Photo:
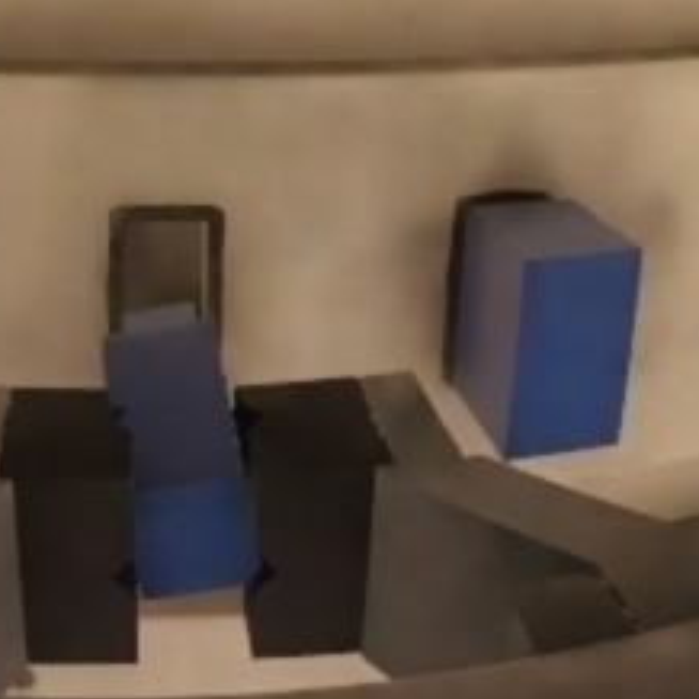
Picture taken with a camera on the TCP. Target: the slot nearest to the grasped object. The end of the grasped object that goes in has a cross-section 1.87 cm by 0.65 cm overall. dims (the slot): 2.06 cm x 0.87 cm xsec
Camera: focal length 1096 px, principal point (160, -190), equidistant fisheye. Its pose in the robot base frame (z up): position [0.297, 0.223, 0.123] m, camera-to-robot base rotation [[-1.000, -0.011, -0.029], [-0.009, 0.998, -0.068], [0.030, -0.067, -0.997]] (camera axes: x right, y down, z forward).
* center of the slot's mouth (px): (165, 312)
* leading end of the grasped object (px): (176, 394)
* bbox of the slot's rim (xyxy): [123, 219, 209, 399]
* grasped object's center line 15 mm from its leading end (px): (184, 468)
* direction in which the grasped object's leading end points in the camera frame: [-0.03, 0.10, 0.99]
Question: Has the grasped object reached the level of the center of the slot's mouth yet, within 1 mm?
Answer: no
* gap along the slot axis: 11.7 mm
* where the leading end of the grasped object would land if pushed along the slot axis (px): (171, 345)
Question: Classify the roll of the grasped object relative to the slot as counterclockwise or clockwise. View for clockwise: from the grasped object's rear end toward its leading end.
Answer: counterclockwise
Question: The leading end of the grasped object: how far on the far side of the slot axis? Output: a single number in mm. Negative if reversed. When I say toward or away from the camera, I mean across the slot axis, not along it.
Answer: 3.8
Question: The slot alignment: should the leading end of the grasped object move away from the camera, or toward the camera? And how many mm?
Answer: 3.8 mm toward
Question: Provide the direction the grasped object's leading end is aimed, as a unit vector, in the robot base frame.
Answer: [0.00, 0.03, -1.00]
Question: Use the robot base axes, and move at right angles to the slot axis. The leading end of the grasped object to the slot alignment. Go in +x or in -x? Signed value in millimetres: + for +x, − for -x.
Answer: 0.6
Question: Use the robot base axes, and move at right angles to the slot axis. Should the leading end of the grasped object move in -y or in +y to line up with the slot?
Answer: -y
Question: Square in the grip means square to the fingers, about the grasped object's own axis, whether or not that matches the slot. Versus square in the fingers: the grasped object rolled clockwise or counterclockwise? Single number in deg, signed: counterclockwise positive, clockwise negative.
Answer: 10
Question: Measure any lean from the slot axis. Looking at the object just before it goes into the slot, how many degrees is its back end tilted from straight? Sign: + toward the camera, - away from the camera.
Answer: +2°
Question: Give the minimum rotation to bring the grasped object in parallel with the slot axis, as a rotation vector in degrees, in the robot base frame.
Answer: [-2, 0, 0]
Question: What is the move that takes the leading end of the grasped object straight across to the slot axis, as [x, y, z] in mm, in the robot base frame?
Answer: [0.6, -3.8, 0.0]
